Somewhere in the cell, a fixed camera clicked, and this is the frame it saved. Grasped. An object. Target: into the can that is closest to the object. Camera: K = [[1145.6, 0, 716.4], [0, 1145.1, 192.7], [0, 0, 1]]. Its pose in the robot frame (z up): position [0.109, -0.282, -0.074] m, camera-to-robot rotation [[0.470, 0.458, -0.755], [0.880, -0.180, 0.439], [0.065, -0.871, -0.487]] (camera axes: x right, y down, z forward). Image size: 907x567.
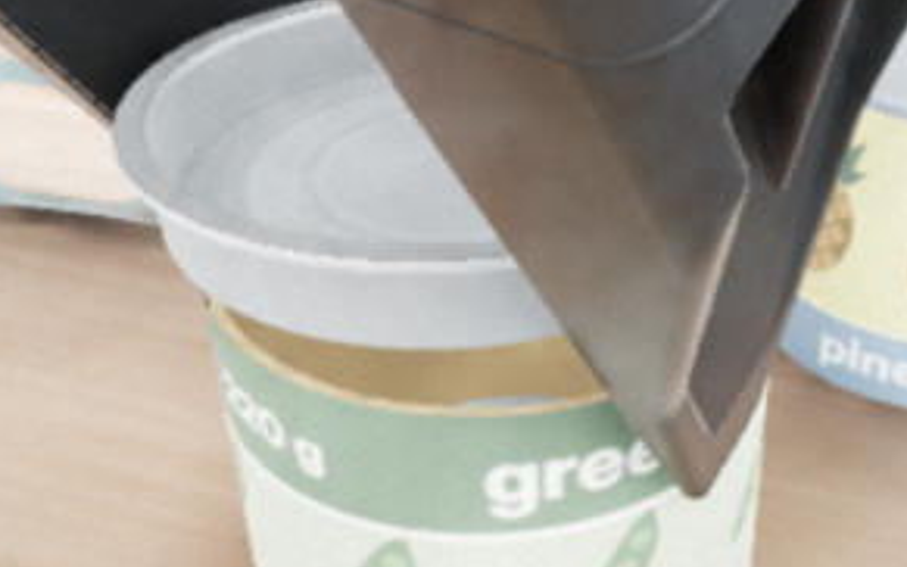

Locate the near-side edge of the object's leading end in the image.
(466, 351)
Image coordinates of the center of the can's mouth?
(503, 233)
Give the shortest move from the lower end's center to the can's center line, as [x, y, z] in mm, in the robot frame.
[-2.0, 4.7, 0.0]
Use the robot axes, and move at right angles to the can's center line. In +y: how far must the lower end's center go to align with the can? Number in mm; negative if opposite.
4.7
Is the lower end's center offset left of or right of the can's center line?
Left
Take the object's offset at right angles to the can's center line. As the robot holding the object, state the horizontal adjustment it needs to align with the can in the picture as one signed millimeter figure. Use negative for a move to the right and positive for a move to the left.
-3.9 mm
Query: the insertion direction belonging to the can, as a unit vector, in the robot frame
[0.00, 0.00, -1.00]
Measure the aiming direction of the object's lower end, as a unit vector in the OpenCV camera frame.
[-0.06, 0.87, 0.49]
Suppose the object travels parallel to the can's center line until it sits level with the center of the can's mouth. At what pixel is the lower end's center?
(468, 250)
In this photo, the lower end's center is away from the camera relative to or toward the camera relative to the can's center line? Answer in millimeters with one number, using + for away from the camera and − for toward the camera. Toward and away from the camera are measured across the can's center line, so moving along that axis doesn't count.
-3.3
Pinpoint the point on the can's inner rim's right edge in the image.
(763, 221)
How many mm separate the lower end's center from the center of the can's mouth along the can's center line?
8.4 mm
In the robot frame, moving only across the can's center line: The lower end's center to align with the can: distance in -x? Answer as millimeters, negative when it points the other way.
2.0
